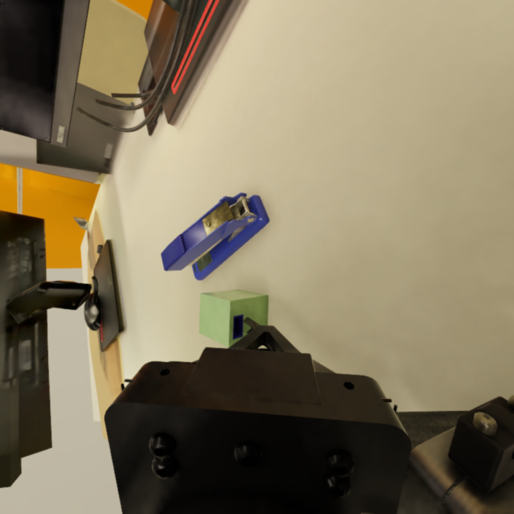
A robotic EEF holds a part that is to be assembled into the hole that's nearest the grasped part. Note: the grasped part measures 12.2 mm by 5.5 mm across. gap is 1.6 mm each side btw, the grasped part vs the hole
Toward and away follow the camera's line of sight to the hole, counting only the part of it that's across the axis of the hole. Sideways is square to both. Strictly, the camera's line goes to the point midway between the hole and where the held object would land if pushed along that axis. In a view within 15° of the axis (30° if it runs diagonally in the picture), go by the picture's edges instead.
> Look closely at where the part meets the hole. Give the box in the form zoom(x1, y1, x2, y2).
zoom(200, 260, 300, 360)
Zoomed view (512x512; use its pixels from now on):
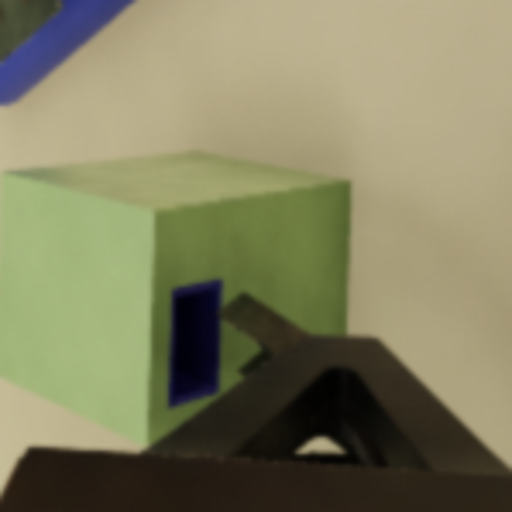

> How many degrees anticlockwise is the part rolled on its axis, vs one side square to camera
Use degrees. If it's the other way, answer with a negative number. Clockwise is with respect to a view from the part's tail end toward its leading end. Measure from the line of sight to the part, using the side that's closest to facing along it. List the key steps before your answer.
Across its leading end, its midline runs from [226, 343] to [254, 321]
Square to the camera, that would run from [230, 348] to [251, 316]
So it's rolled about 26° clockwise
Final answer: -26

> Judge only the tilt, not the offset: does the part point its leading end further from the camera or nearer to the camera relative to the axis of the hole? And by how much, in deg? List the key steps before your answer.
Leading end at [240, 332]
10 mm back along its center line: [283, 361]
If it were straight, that would be at [288, 348]
The difference has a component of 0.4 px nearer to the camera
At about 4.64 px/mm, that's 0.4 / 4.64 = 0.1 mm
Its tail end leans asin(0.1 / 10) = 1° that way, so its leading end points further from the camera
Final answer: 1° further

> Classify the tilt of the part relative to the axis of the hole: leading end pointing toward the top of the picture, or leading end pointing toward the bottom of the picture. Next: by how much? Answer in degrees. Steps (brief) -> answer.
Leading end at [240, 332]
10 mm back along its center line: [283, 361]
If it were straight, that would be at [288, 348]
The difference has a component of 13.8 px toward the bottom of the picture
At about 7.27 px/mm, that's 13.8 / 7.27 = 1.9 mm
Its tail end leans asin(1.9 / 10) = 11° that way, so its leading end points toward the top of the picture
Final answer: 11° up

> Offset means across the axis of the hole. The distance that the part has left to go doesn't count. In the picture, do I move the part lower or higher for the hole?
Move it lower in the picture.

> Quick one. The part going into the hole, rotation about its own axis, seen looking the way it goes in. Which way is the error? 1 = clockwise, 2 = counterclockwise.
2

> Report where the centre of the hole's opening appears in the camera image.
[195, 342]

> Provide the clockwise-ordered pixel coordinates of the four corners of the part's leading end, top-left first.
[215, 313], [244, 290], [265, 350], [237, 373]

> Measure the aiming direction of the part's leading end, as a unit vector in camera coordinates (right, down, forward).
[-0.64, -0.19, 0.75]

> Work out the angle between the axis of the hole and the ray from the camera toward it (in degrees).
44

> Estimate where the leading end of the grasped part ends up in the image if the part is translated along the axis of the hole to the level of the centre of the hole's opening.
[207, 320]

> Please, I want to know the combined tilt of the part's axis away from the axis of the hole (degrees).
11
